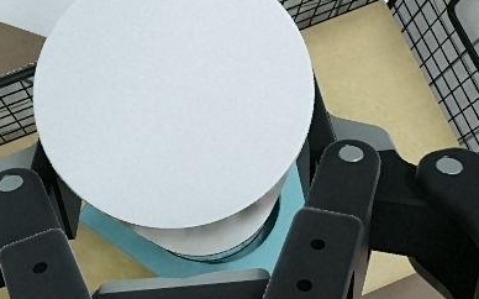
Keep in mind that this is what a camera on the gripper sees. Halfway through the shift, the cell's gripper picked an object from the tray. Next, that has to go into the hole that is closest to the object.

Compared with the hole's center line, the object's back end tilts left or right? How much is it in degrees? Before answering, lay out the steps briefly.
Lower end at [205, 194]
50 mm back along its center line: [200, 179]
If it were straight, that would be at [200, 173]
The difference has a component of 0.6 px right
At about 2.56 px/mm, that's 0.6 / 2.56 = 0.2 mm
Its back end leans asin(0.2 / 50) = 0° that way
=> 0 degrees

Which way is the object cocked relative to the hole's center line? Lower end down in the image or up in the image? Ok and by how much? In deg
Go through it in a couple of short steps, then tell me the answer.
Lower end at [205, 194]
50 mm back along its center line: [200, 179]
If it were straight, that would be at [200, 173]
The difference has a component of 5.5 px down in the image
At about 2.53 px/mm, that's 5.5 / 2.53 = 2.2 mm
Its back end leans asin(2.2 / 50) = 3° that way, so its lower end points up in the image
=> 3 degrees up
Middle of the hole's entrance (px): [214, 195]
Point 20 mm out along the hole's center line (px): [213, 188]

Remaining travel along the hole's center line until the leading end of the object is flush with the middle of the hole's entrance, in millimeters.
Unclear from nearly end-on: about 0 to 16 mm. A side view would help.
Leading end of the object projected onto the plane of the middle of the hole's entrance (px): [206, 198]
